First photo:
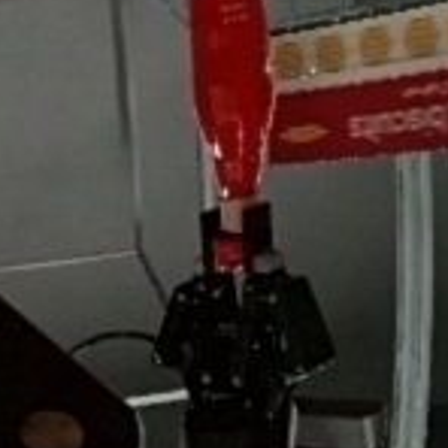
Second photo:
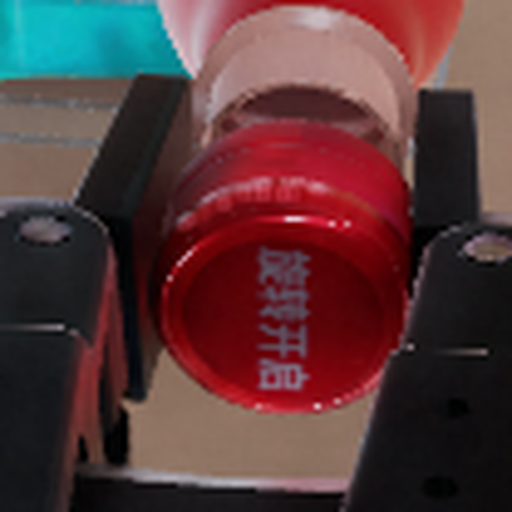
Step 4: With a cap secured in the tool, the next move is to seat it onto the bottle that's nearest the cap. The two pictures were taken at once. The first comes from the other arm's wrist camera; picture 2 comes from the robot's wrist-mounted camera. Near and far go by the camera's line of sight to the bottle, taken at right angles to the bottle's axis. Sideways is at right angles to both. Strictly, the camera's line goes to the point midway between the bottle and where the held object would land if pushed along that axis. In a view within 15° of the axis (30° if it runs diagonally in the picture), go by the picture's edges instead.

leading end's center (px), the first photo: (236,235)
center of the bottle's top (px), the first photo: (239,226)
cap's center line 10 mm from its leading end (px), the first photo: (236,251)
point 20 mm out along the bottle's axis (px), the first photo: (240,258)
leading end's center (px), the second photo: (294,226)
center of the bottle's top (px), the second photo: (299,173)
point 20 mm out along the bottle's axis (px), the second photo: (293,257)
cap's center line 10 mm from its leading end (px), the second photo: (289,273)
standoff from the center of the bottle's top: 5 mm
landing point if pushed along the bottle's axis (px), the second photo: (296,206)
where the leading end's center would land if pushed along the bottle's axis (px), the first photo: (236,227)
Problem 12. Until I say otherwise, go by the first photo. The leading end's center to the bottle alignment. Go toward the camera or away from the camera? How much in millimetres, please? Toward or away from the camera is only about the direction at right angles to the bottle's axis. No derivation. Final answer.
4 mm away
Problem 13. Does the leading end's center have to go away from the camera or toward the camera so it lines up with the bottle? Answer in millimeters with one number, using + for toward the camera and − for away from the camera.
-4
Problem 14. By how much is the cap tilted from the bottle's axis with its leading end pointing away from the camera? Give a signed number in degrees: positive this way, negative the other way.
3
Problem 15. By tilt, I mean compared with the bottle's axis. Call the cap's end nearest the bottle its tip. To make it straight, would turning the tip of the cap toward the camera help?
Yes
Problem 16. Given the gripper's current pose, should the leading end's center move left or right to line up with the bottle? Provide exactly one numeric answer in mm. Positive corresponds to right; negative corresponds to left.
3
